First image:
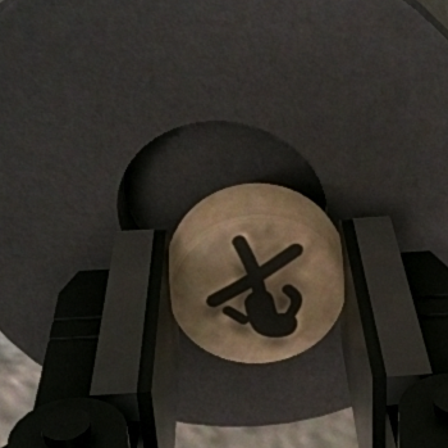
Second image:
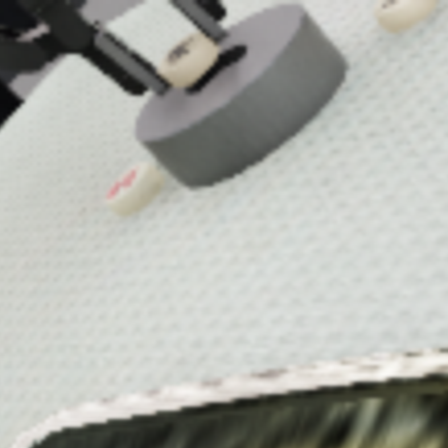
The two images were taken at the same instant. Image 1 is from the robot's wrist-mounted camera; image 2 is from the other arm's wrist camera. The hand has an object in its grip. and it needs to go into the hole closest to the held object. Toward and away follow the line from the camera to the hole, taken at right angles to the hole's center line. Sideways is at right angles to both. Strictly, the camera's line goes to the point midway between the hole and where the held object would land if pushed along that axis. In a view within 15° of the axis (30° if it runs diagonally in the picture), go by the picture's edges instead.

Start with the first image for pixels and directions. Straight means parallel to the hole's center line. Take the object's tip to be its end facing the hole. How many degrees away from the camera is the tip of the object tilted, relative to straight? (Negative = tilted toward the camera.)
3°

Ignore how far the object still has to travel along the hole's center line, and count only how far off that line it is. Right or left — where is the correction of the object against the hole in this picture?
Left

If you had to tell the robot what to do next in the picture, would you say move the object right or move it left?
I'd say move it left.

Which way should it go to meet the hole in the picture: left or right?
Left

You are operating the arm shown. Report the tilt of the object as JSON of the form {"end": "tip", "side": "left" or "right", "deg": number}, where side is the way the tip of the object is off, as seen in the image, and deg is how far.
{"end": "tip", "side": "left", "deg": 5}

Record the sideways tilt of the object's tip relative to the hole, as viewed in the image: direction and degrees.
Left, 5°

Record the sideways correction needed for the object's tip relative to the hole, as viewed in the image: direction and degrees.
Right, 5°

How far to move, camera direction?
3.2 mm toward the camera.

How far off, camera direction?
3.2 mm too far from the camera.

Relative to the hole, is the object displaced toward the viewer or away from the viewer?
Away from the viewer
